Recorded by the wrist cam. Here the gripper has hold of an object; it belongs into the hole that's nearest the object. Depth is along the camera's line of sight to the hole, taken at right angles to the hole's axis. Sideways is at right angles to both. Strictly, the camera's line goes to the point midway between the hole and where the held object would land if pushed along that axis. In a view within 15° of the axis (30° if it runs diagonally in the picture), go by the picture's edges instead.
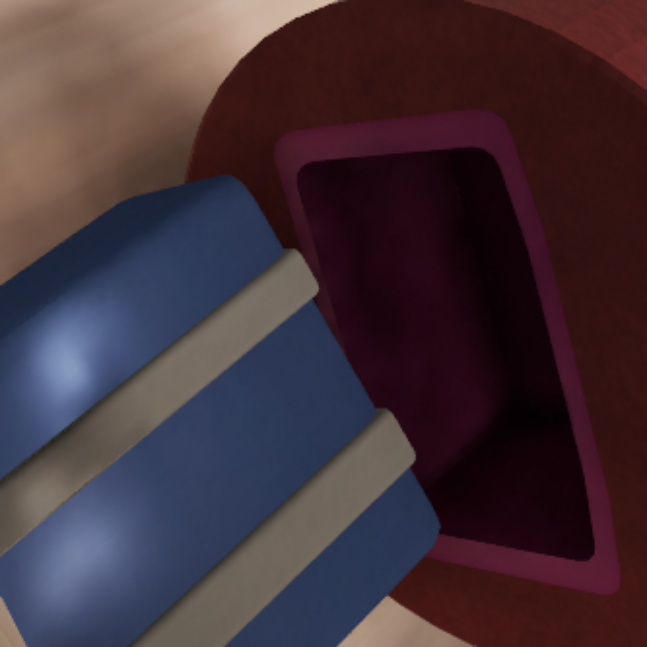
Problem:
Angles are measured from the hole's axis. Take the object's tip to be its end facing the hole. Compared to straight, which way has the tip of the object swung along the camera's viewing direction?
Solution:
Toward the camera

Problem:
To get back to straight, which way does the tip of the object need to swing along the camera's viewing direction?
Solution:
Away from the camera

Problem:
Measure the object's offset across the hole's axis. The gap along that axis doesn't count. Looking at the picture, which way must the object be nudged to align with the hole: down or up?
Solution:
Down

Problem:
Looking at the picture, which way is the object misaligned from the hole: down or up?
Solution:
Up

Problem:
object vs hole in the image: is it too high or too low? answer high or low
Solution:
high

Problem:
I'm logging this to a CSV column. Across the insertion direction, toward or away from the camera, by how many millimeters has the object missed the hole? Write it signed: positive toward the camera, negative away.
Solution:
-8.5

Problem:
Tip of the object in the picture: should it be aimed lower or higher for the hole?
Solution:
lower

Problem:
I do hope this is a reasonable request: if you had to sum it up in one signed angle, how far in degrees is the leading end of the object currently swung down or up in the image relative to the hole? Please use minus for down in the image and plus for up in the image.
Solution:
+5°

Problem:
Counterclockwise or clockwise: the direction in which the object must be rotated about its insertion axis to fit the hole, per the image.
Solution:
clockwise

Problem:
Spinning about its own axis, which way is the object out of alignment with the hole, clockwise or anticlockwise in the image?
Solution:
It's out anticlockwise.

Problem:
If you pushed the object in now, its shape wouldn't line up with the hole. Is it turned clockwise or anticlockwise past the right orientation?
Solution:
It's turned anticlockwise past it.
